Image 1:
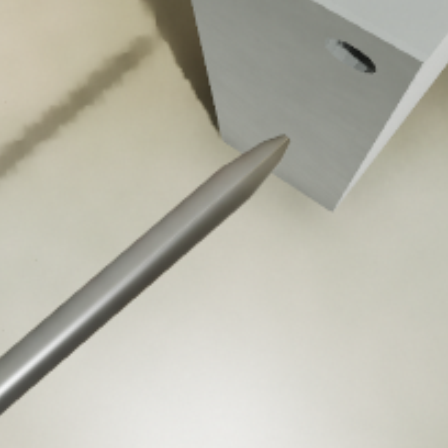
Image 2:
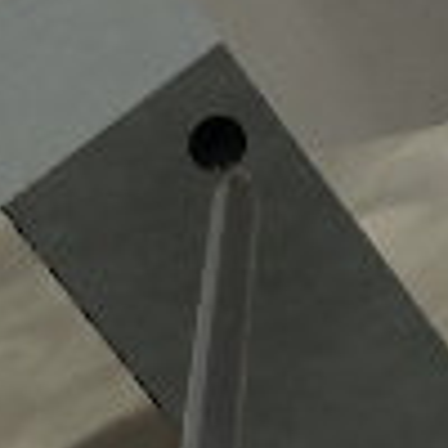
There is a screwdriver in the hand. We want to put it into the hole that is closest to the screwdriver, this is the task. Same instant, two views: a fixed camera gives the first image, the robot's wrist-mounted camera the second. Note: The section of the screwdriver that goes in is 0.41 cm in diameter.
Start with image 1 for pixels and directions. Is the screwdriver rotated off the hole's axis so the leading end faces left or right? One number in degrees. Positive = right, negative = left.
+12
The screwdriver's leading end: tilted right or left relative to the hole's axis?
Right
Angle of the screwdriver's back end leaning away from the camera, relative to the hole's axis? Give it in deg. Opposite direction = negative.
-8
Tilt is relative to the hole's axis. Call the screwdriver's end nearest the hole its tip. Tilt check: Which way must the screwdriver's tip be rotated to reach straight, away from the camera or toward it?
The tip must be rotated 8° toward the camera.
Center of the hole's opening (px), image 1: [349, 56]
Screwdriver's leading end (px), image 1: [286, 138]
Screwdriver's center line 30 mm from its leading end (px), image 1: [41, 349]
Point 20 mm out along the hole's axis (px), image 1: [217, 231]
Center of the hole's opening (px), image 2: [217, 144]
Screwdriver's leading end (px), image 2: [238, 176]
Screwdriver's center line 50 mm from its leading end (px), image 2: [217, 374]
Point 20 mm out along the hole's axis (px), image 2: [266, 215]
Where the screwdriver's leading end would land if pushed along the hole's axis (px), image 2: [216, 144]
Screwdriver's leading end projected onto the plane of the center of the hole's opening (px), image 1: [349, 55]
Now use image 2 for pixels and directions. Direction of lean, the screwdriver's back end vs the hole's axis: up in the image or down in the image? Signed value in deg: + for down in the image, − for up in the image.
-1
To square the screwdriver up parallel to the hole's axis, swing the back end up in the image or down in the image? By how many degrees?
Down, 1 deg
